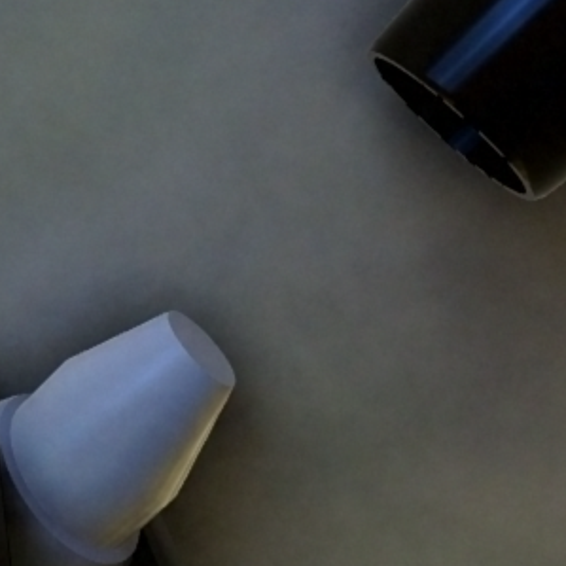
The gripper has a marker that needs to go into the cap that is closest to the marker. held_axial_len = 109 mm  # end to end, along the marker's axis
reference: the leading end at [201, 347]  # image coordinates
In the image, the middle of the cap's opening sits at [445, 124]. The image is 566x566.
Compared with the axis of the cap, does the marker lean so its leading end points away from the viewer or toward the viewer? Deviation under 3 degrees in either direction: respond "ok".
ok
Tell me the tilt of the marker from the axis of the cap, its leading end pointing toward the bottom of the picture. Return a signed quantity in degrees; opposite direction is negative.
-1
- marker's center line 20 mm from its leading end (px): [43, 498]
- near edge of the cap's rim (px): [457, 113]
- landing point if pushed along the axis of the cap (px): [439, 123]
